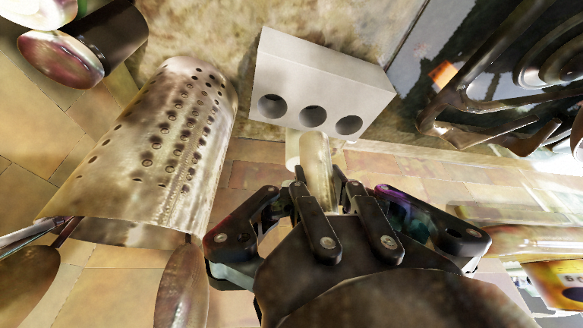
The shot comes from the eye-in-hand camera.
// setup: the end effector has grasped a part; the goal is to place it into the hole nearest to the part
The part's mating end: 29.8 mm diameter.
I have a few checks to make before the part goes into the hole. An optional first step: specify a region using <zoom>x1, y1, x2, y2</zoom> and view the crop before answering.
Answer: <zoom>260, 60, 410, 210</zoom>
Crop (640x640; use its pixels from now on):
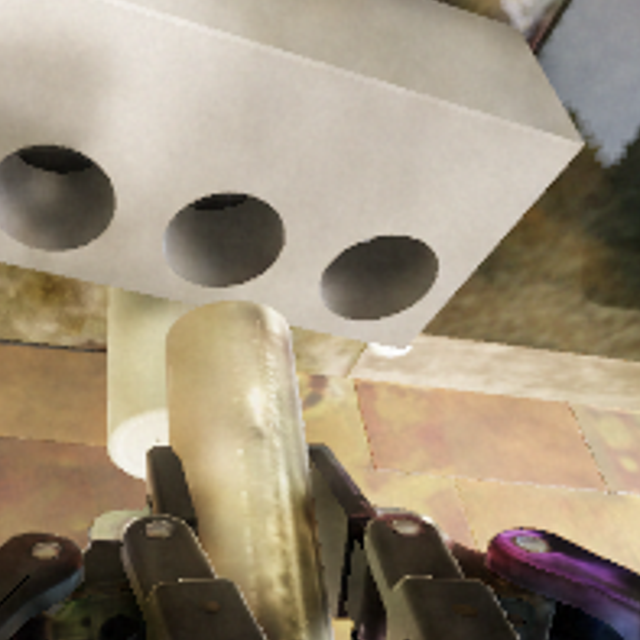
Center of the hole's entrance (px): [223, 243]
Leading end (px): [226, 339]
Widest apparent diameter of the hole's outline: 124 px
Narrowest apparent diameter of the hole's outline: 94 px
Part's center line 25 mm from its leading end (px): [234, 427]
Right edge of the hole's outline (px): [285, 234]
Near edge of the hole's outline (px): [218, 192]
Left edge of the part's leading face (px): [164, 346]
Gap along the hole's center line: 31.7 mm
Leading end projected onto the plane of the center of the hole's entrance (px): [217, 250]
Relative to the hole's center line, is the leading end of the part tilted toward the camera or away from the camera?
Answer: Toward
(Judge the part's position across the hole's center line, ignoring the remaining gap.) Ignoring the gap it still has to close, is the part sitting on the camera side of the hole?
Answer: No
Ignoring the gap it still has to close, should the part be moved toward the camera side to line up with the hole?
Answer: Yes
